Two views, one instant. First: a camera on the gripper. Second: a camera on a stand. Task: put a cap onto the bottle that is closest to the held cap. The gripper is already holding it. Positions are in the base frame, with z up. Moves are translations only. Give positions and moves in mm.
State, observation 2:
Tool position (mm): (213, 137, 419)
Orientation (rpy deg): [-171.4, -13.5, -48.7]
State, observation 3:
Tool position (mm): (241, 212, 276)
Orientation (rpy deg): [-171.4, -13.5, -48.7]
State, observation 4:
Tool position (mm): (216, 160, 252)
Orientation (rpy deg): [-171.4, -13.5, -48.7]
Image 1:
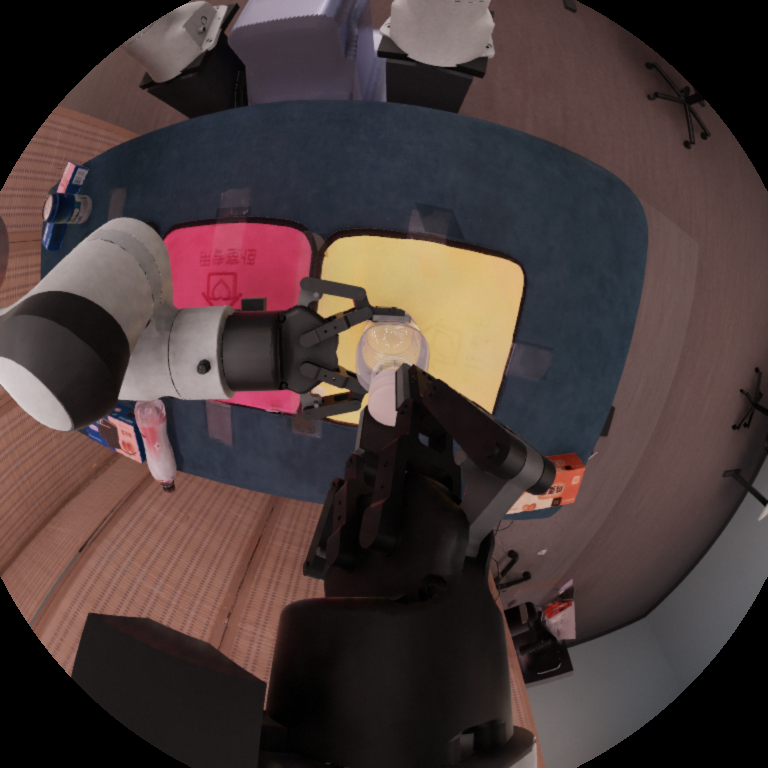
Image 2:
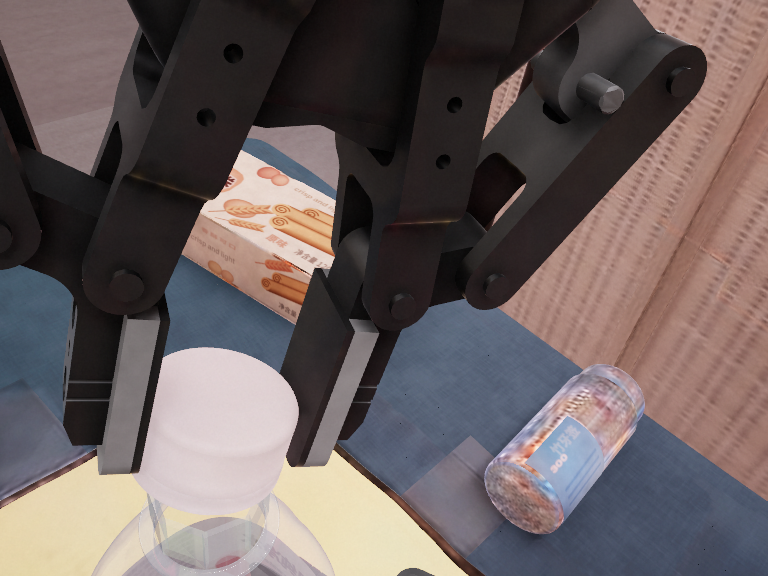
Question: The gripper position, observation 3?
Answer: (241, 212, 276)
